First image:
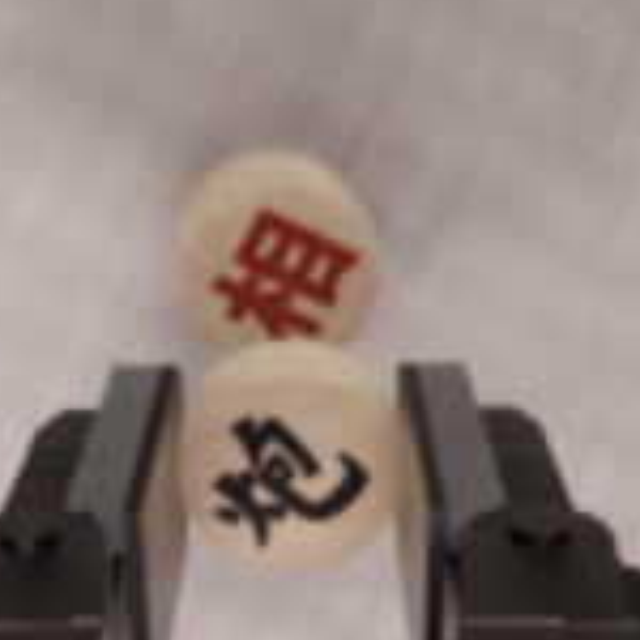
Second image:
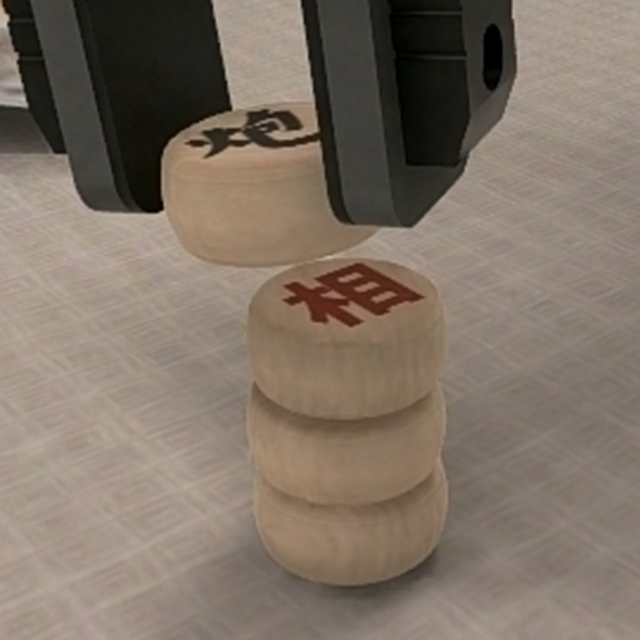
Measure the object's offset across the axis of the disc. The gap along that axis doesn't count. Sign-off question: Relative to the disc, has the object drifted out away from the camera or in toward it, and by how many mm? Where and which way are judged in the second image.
In toward the camera, 11.6 mm

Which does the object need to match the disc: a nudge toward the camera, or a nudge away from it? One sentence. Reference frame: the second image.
It needs a nudge away from the camera.

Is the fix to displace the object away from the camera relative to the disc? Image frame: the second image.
Yes

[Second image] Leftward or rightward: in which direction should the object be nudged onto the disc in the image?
Rightward

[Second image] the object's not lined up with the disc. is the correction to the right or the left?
to the right

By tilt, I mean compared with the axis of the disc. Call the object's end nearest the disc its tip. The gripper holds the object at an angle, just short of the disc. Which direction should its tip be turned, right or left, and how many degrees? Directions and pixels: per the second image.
Left, 5 degrees

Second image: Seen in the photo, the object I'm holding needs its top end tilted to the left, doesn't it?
No

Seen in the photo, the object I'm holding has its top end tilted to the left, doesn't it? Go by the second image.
Yes

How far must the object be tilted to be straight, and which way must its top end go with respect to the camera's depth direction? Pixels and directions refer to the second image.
2 degrees, top end toward the camera

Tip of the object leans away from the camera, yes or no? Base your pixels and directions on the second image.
No

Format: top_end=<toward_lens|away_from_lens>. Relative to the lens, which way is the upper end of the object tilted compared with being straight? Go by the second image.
top_end=away_from_lens
